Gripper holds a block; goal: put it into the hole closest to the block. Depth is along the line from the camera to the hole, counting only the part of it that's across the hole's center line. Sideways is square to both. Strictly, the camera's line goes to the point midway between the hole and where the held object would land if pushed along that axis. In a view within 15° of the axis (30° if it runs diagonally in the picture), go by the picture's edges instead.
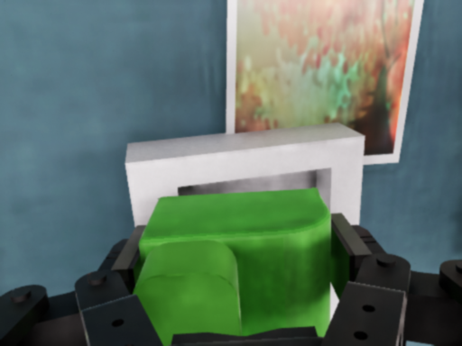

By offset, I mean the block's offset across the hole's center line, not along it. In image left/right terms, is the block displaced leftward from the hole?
Yes

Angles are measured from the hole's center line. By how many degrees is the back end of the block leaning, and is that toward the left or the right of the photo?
9°, toward the left.

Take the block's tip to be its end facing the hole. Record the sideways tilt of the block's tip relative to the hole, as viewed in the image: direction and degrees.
Right, 9°

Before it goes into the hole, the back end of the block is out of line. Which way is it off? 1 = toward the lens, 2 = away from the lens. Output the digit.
1
